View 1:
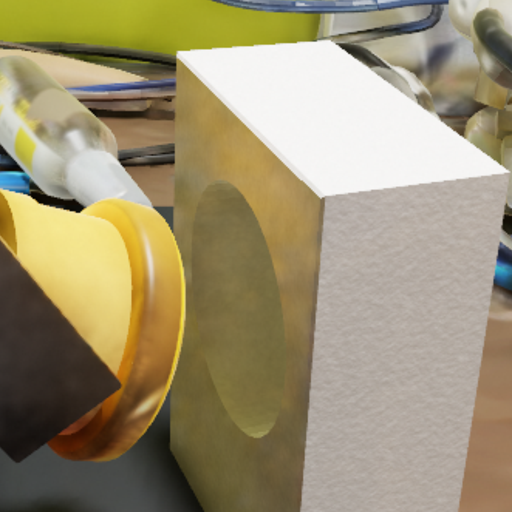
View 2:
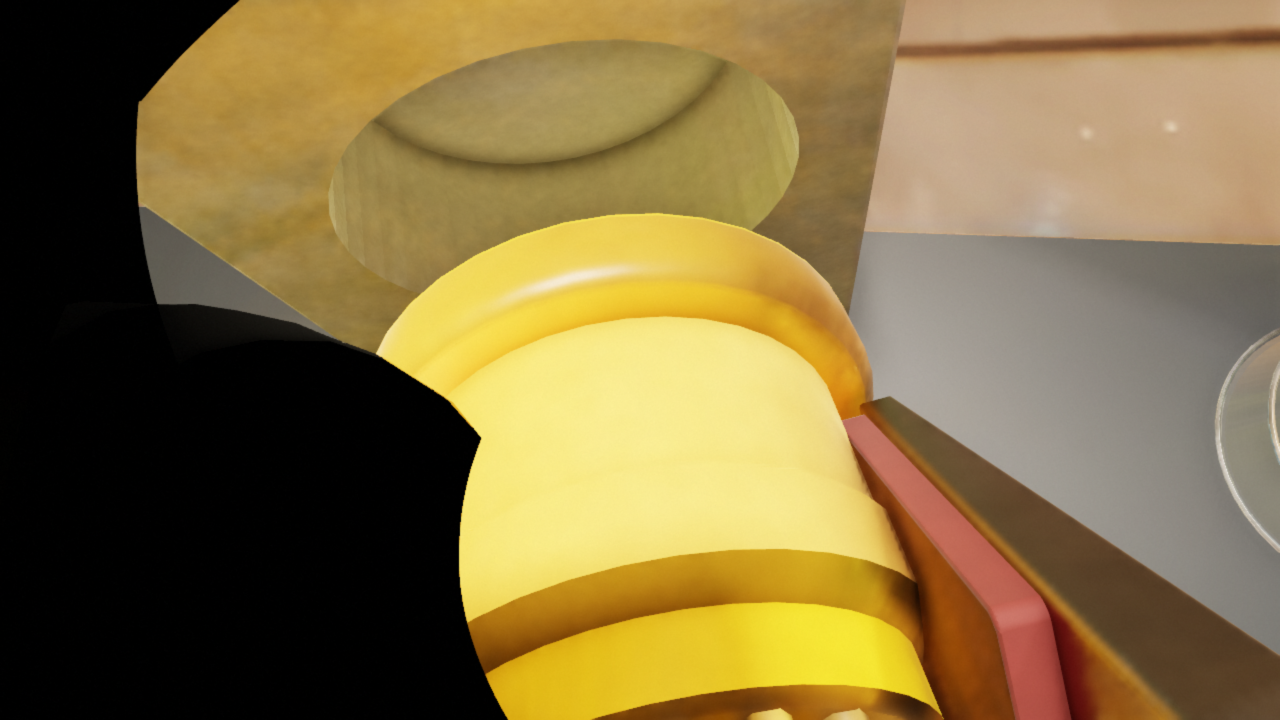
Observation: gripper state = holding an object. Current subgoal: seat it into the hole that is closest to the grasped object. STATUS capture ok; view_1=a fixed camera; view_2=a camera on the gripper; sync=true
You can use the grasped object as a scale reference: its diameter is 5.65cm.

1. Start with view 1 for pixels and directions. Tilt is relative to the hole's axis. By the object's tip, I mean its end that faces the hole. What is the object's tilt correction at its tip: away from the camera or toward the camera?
The tip needs 15° toward the camera.

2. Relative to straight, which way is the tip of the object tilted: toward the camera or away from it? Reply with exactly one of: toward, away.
away

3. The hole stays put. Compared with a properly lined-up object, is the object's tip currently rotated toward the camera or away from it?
The tip is rotated 15° away from the camera.

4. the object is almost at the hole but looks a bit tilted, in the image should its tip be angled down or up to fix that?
its tip should be angled up.

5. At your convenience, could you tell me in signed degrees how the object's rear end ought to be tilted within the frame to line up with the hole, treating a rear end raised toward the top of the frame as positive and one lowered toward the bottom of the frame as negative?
-17°

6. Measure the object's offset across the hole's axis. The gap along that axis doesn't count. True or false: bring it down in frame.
False

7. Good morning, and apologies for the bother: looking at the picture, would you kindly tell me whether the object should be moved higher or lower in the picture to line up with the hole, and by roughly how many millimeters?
Higher, by 1.2 mm

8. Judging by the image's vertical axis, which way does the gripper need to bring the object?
Up
